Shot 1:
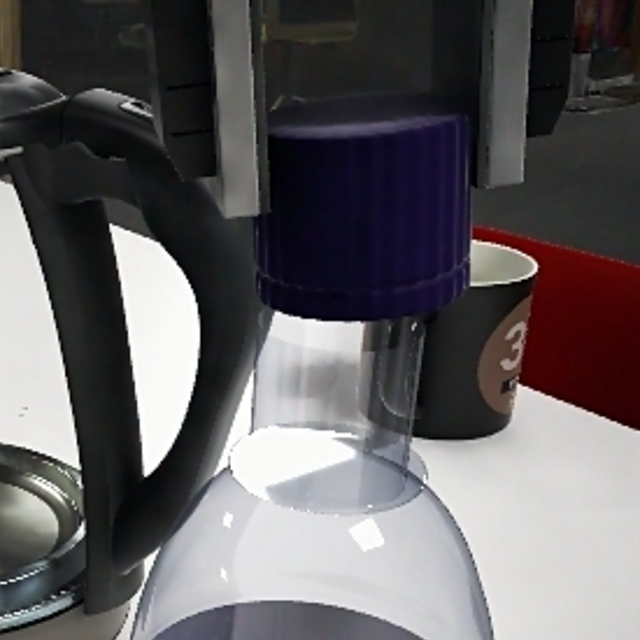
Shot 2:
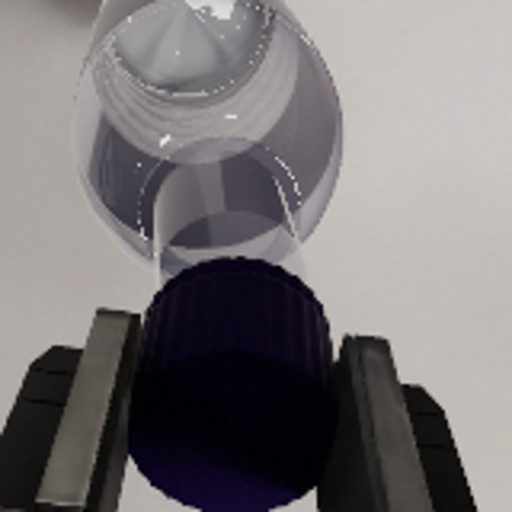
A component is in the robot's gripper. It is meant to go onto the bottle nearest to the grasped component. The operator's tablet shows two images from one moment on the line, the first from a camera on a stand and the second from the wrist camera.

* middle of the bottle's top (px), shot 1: (326, 461)
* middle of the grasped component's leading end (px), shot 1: (360, 287)
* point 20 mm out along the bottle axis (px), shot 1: (338, 343)
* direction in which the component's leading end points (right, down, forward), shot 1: [0.13, 0.89, 0.43]
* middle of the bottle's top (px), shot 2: (220, 217)
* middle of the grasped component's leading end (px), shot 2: (235, 336)
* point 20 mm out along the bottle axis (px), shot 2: (229, 270)
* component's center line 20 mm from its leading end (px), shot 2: (232, 416)
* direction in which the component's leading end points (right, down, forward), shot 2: [0.07, -0.54, 0.84]
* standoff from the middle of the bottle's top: 30.8 mm
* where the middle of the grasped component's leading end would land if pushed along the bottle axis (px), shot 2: (220, 246)
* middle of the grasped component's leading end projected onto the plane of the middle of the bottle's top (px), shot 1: (340, 478)
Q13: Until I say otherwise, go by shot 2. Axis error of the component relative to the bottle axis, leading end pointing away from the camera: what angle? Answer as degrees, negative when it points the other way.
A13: 2
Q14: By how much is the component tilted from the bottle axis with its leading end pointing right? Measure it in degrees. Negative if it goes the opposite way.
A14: 6
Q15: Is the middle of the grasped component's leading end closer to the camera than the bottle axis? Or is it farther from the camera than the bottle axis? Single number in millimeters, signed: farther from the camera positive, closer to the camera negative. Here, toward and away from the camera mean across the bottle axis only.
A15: 6.0
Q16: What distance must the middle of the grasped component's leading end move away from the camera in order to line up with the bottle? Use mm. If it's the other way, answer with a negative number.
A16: -6.0
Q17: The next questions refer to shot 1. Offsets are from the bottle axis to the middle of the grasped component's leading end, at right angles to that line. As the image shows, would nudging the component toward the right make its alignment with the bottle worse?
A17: Yes
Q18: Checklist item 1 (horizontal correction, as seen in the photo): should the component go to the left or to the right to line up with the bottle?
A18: Left
